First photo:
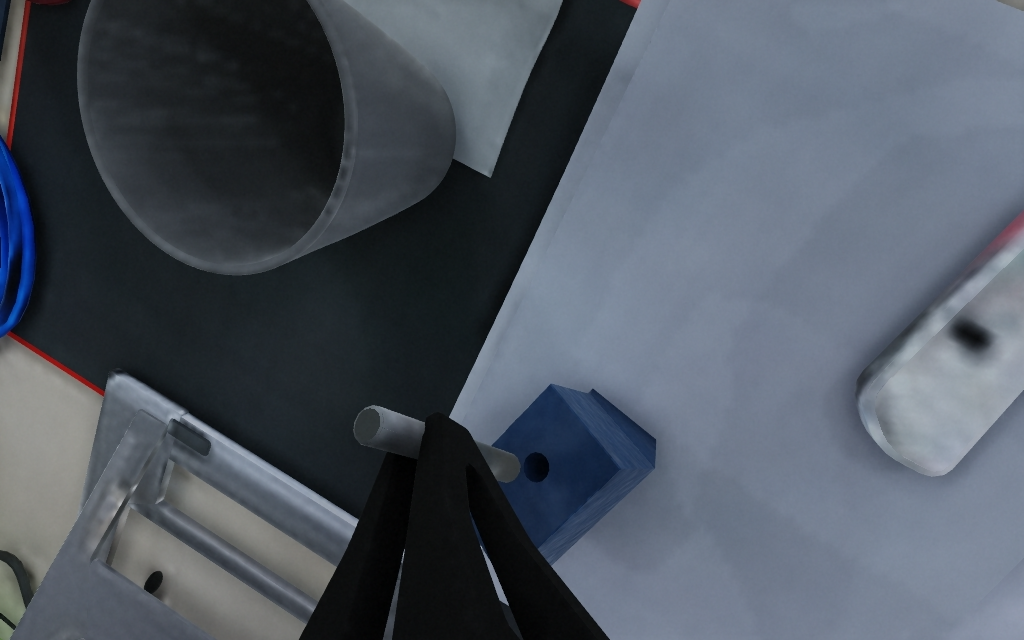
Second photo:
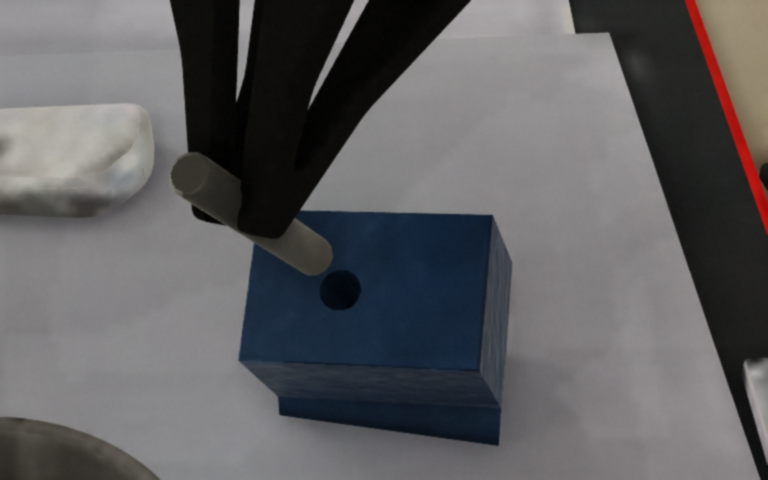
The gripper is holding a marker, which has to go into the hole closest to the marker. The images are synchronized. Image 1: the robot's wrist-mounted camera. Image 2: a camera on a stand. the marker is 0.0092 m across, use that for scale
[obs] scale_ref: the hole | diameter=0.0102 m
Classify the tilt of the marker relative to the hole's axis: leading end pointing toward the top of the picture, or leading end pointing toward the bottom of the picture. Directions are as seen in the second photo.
up

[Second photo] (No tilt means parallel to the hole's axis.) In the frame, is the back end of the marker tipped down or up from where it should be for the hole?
down

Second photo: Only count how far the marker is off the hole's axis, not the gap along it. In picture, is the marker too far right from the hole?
No

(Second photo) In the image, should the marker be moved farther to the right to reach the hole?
Yes

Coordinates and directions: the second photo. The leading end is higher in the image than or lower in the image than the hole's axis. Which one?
higher

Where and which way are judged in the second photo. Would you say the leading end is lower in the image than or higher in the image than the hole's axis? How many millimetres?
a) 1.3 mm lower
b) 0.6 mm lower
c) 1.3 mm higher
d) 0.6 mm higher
c

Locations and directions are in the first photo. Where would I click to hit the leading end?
(508, 468)

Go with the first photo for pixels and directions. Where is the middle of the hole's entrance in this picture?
(536, 467)

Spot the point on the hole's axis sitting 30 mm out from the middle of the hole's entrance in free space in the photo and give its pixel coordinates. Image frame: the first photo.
(488, 467)

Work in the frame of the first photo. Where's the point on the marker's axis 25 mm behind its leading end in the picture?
(465, 454)

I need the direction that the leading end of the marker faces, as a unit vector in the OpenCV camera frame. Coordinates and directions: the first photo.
[0.47, 0.36, 0.80]

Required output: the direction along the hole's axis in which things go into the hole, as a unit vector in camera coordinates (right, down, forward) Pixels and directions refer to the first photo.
[0.51, 0.22, 0.83]

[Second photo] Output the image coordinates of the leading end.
(315, 256)

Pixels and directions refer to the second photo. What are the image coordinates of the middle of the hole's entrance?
(340, 290)

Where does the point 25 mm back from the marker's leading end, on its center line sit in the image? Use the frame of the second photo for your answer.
(271, 228)

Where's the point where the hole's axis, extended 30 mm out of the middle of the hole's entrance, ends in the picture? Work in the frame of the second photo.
(308, 248)

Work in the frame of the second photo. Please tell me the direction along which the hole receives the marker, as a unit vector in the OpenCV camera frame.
[0.20, 0.33, 0.92]

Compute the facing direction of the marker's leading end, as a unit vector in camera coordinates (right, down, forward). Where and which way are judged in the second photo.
[0.33, 0.25, 0.91]

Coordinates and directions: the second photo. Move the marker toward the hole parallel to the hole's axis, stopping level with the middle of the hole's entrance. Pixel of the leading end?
(336, 285)

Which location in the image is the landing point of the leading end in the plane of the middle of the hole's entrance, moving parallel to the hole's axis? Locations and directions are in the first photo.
(540, 468)
